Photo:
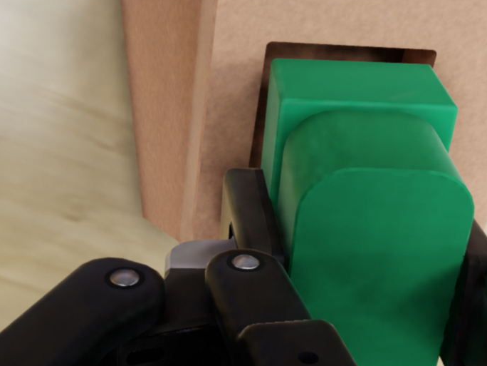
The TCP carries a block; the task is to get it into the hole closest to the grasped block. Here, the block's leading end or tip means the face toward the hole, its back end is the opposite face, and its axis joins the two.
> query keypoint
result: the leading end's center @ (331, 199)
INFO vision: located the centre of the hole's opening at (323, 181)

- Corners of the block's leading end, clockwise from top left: (271, 57), (432, 63), (381, 318), (246, 312)
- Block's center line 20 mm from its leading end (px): (346, 255)
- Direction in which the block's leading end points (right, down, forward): [0.01, -0.48, 0.88]
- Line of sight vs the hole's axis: 39 degrees
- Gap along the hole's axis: 4.4 mm
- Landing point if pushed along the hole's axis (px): (327, 186)
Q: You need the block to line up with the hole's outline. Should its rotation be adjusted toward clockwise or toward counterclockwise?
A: It should be adjusted toward clockwise.
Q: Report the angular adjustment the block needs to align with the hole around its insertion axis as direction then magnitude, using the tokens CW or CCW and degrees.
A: CW 2
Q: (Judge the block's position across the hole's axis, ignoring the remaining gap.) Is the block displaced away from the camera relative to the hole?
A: Yes
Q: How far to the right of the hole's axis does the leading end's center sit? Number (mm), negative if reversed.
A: 0.5
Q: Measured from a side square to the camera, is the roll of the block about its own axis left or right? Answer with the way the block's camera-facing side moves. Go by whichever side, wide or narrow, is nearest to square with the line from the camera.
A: Right
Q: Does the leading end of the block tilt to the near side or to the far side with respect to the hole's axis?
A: Far side
